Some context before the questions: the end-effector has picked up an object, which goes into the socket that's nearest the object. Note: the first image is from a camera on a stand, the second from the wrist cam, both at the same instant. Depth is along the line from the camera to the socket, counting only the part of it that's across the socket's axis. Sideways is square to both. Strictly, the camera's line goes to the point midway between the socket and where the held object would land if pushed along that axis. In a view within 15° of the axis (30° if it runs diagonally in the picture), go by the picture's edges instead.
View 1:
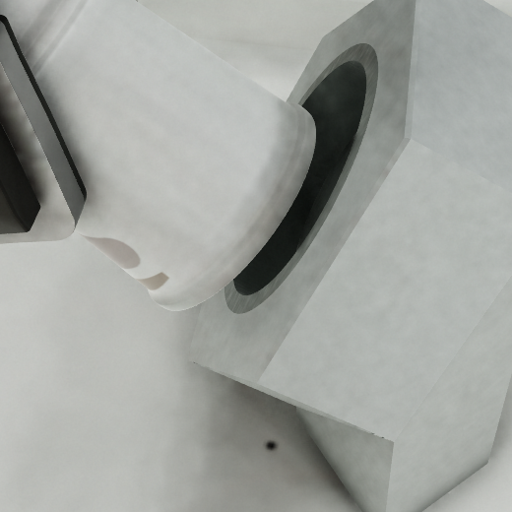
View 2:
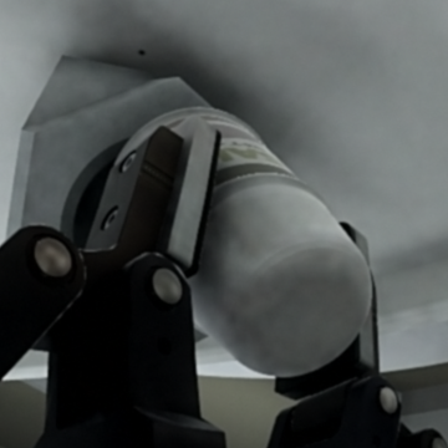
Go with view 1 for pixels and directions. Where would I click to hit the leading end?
(233,207)
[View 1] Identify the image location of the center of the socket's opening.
(294,176)
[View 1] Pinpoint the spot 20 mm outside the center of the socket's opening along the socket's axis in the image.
(195,126)
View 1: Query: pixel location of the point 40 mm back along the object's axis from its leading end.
(57,78)
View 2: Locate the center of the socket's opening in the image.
(156,230)
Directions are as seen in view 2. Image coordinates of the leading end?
(192,190)
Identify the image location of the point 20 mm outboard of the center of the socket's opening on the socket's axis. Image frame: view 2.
(184,244)
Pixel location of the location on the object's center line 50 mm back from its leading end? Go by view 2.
(262,267)
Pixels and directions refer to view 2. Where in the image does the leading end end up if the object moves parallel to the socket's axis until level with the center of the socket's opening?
(184,188)
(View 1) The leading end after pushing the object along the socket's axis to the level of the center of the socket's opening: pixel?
(258,219)
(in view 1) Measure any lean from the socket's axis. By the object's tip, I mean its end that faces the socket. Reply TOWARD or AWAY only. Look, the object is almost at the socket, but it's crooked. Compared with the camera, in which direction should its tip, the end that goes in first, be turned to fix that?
TOWARD
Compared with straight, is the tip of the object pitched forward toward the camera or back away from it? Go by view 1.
The tip is pitched back away from the camera.
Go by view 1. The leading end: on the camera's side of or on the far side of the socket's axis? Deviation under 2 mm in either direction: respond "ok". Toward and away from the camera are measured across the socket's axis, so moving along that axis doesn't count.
Far side
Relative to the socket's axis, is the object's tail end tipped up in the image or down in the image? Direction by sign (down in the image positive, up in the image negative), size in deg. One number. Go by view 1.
-10
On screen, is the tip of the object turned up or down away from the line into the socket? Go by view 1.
down
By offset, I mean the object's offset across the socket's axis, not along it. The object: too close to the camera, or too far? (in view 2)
Too far
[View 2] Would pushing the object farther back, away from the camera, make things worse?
Yes
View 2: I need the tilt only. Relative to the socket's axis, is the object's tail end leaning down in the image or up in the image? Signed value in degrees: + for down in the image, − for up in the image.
13
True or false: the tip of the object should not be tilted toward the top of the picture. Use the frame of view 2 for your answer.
True
